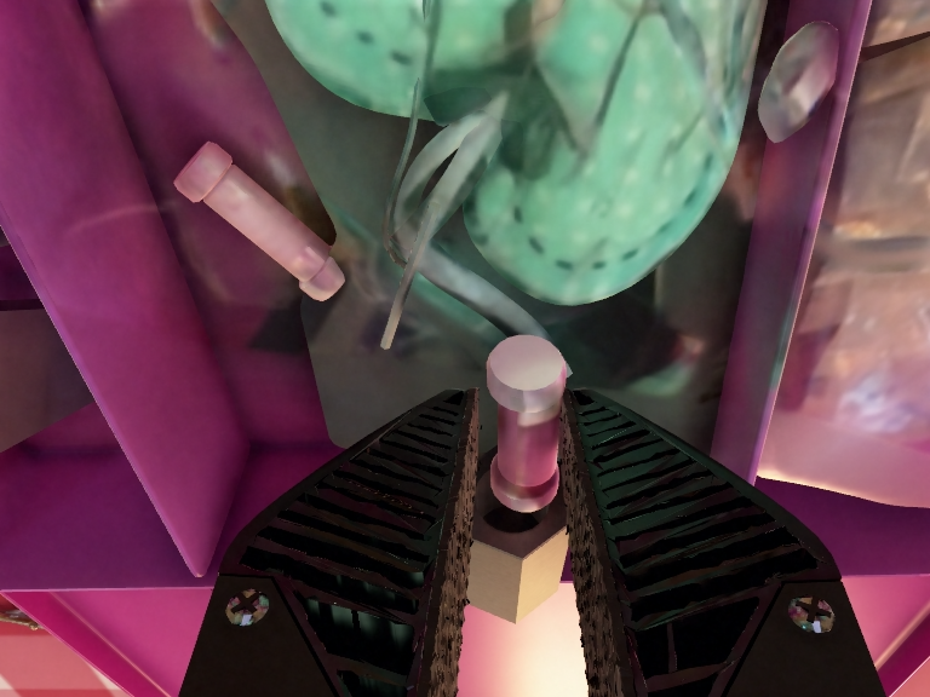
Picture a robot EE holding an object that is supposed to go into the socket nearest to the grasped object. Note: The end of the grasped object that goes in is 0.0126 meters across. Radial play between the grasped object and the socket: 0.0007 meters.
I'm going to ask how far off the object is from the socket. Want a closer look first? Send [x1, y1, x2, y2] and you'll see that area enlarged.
[380, 320, 660, 600]
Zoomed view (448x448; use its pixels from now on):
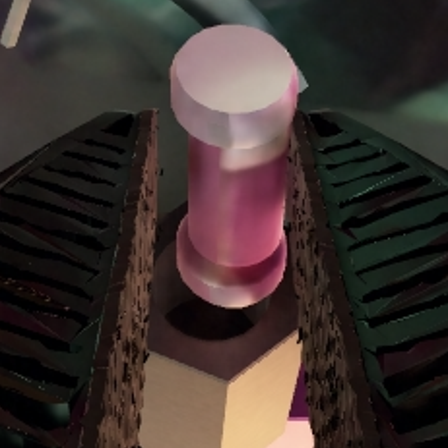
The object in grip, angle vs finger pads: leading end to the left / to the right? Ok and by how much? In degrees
3 degrees left
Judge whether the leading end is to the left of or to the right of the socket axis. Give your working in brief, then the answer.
Leading end at (230, 264), socket at (211, 283)
Gap along the axis ≈ 1.3 mm
Pushed straight in, it lands at (229, 269)
Its miss has a component of 17.2 px to the right
Scale that way ≈ 8.59 px/mm
Offset = 17.2 / 8.59 = 2.0 mm
So: right
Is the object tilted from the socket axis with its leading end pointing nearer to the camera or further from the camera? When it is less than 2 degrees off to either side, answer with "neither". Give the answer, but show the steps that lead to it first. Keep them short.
Leading end at (230, 264)
30 mm back along its center line: (246, 106)
If it were straight, that would be at (242, 134)
The difference has a component of 29.4 px further from the camera
At about 8.71 px/mm, that's 29.4 / 8.71 = 3.4 mm
Its rear end leans asin(3.4 / 30) = 7° that way, so its leading end points nearer to the camera
So: nearer
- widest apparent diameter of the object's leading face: 109 px
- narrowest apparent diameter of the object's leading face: 92 px
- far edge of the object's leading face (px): (233, 219)
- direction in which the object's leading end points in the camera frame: [0.00, 0.65, 0.76]
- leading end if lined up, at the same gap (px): (211, 279)
